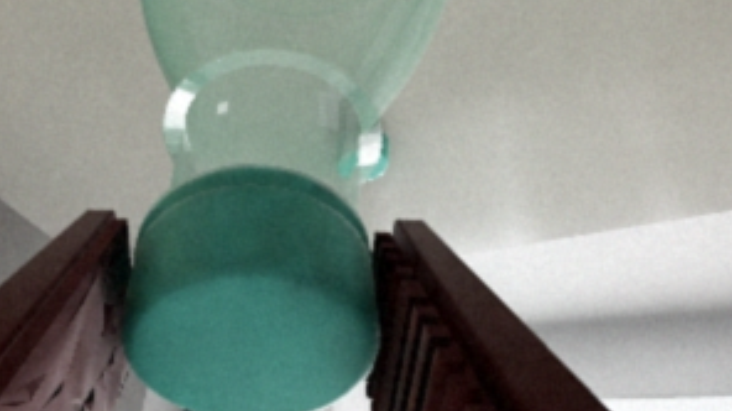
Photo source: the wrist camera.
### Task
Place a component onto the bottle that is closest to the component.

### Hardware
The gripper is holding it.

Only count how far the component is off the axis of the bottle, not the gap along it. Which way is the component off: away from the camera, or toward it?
away

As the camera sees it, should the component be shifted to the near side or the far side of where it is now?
the near side

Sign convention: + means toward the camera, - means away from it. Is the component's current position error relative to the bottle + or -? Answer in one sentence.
The error is -.

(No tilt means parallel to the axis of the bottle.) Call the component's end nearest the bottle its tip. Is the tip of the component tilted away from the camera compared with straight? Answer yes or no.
yes

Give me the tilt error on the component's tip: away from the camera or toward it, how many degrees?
Away from the camera, 15°

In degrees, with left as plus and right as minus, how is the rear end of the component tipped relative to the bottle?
-3°

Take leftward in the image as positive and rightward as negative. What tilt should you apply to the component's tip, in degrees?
-3°
